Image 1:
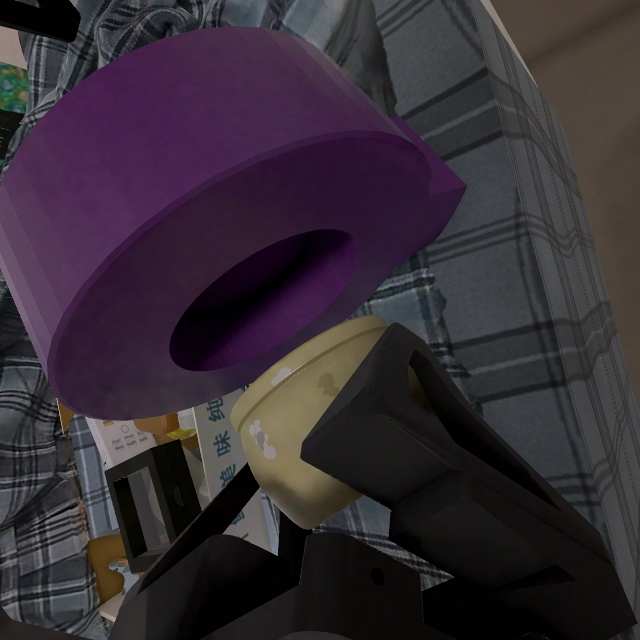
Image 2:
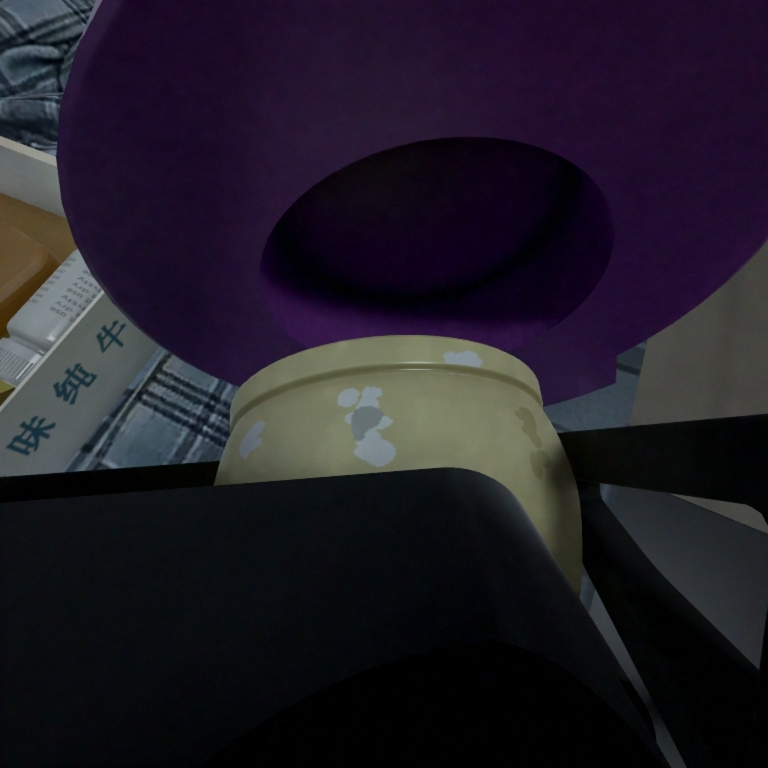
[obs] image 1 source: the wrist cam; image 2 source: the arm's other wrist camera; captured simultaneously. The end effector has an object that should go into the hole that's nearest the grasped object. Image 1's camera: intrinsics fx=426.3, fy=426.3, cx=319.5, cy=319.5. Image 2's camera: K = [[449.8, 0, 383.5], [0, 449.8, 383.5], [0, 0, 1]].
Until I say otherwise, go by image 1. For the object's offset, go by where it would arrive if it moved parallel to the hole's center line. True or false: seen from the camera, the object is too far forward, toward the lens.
False
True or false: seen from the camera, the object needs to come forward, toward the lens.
True
